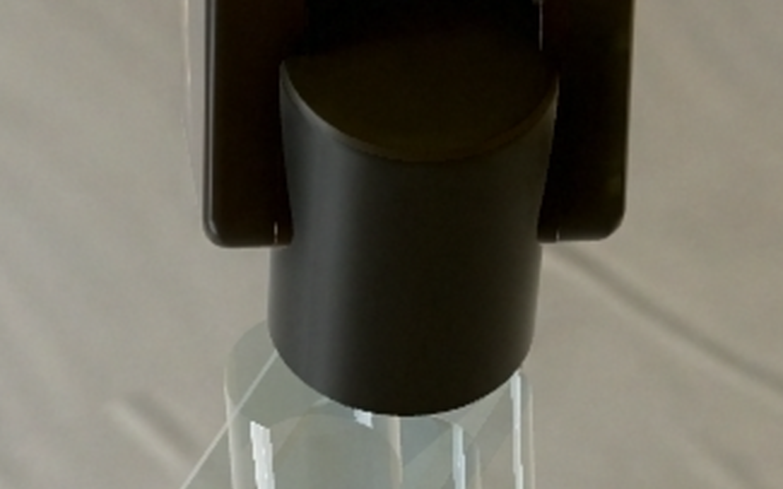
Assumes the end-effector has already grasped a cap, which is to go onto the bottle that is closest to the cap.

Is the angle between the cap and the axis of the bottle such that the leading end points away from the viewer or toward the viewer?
away
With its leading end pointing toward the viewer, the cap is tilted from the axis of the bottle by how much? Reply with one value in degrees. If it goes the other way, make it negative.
-2
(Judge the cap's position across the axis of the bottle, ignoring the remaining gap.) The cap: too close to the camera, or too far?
Too close
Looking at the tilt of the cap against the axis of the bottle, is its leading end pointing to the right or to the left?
left
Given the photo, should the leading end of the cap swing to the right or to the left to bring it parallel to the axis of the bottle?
right
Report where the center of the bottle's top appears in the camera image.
(310, 371)
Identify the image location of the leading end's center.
(400, 313)
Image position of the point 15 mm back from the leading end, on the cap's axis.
(411, 172)
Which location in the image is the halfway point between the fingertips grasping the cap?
(399, 181)
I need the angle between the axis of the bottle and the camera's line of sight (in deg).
43
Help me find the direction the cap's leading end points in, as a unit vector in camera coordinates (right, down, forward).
[0.02, 0.65, 0.76]
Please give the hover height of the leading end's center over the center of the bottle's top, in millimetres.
7
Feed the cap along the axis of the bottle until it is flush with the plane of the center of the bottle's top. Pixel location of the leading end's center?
(404, 377)
